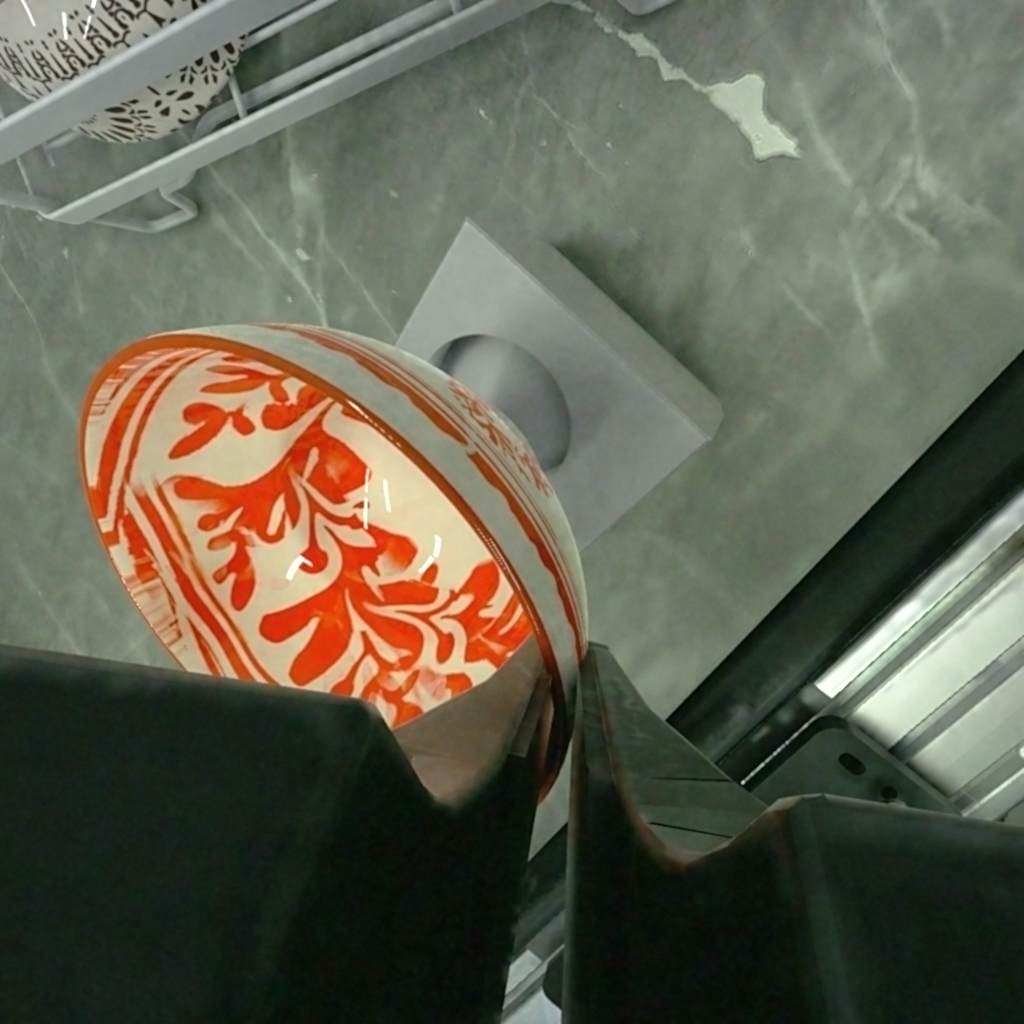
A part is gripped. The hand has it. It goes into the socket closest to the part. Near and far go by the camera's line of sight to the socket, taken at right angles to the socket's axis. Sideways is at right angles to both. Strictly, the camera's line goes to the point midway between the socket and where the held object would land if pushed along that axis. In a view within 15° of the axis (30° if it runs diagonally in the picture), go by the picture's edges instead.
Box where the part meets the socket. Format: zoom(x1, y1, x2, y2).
zoom(190, 130, 760, 700)
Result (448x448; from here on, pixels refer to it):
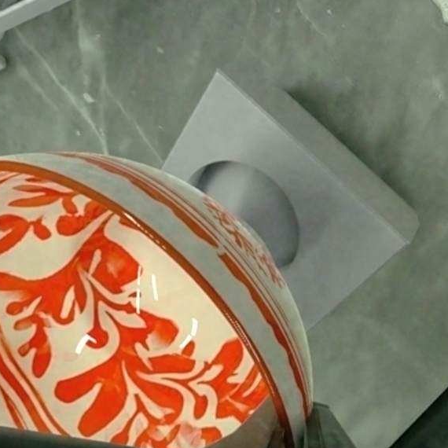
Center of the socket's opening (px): (237, 225)
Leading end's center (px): (215, 269)
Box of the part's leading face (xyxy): [156, 201, 280, 328]
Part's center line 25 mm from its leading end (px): (172, 308)
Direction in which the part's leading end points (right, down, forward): [0.47, -0.51, 0.73]
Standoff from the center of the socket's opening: 41.8 mm
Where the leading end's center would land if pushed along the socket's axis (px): (266, 220)
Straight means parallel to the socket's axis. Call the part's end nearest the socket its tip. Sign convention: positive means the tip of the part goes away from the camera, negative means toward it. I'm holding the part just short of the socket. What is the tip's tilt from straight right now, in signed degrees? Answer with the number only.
-3
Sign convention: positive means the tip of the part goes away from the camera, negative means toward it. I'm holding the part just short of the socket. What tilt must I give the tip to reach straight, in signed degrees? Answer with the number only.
3
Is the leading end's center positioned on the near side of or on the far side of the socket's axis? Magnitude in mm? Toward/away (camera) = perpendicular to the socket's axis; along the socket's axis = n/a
12.5 mm to the near side
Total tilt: 3 degrees
